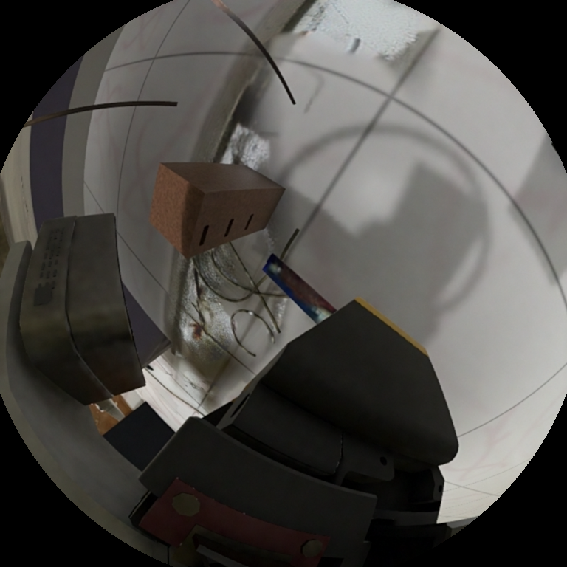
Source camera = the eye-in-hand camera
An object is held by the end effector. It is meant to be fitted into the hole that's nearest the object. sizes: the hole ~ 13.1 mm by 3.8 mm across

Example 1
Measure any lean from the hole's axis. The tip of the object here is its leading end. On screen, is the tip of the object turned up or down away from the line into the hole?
up
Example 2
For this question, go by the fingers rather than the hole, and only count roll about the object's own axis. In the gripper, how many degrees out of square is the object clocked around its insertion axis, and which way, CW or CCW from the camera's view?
15° CW
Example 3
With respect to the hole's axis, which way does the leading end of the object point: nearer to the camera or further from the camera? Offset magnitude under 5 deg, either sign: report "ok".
Further
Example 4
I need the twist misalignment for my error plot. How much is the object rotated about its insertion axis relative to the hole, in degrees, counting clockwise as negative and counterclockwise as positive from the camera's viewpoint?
-15°
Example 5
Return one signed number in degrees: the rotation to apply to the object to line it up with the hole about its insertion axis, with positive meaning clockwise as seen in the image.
-15
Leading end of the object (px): (267, 261)
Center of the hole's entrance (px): (228, 227)
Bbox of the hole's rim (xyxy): [223, 218, 234, 237]
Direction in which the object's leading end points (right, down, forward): [-0.70, -0.67, 0.26]
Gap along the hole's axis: 32 mm
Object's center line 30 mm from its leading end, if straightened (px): (311, 295)
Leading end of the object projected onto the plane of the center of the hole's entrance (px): (226, 229)
